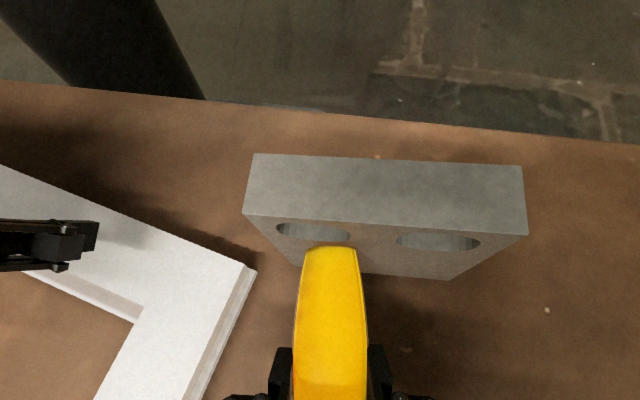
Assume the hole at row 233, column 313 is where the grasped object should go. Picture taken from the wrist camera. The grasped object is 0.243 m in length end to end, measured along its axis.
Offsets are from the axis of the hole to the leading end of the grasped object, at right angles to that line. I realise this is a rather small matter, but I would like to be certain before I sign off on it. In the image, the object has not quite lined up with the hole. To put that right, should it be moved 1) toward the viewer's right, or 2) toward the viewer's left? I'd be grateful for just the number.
2
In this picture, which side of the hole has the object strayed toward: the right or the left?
It has strayed toward the right.
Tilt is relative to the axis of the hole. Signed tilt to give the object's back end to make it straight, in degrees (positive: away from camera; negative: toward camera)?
+7°
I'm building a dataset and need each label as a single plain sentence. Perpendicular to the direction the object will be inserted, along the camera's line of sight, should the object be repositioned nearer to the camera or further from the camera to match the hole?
It should be repositioned nearer to the camera.
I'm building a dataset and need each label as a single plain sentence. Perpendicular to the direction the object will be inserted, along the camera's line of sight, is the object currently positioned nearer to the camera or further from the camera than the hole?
It is positioned further from the camera.
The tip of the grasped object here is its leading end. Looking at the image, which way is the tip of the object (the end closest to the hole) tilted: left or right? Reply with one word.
left
